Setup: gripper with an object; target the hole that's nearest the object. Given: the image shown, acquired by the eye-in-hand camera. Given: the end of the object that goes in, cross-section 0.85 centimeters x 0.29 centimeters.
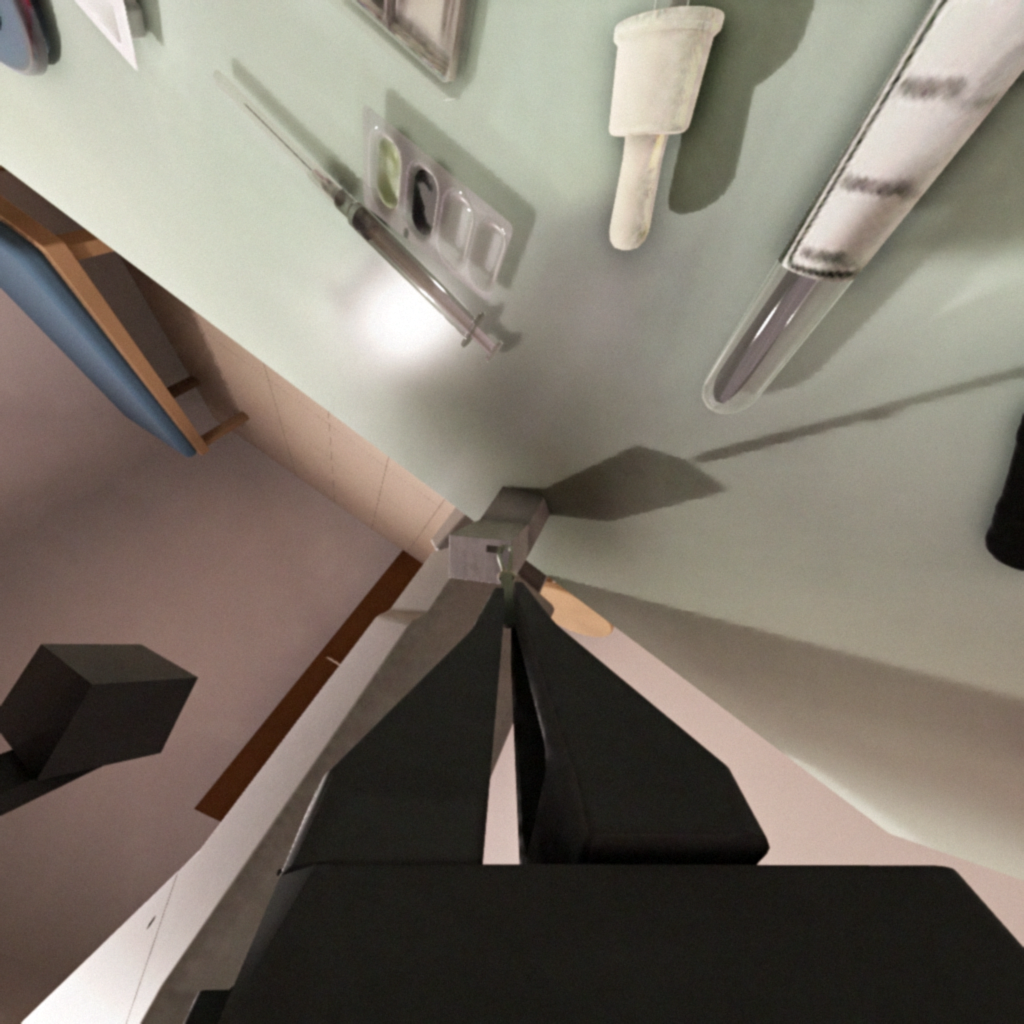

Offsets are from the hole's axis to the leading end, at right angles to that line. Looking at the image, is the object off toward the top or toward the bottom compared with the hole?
It's off toward the top of the image.
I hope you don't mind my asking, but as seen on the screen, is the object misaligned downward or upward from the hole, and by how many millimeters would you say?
Upward, 2.2 mm
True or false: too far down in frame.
False
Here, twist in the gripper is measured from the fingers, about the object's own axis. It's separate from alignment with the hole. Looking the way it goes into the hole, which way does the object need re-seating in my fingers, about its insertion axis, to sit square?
Clockwise
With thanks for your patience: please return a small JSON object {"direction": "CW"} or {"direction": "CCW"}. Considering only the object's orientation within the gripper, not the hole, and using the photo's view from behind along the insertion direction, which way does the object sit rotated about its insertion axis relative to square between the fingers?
{"direction": "CCW"}
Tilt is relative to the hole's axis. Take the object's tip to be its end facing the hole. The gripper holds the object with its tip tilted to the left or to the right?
The tip is tilted to the left.
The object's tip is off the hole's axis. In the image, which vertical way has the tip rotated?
Up
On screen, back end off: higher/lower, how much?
Lower, 2°
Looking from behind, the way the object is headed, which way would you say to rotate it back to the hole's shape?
Clockwise.
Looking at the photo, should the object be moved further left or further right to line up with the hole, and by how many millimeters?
Further left, 6.3 mm
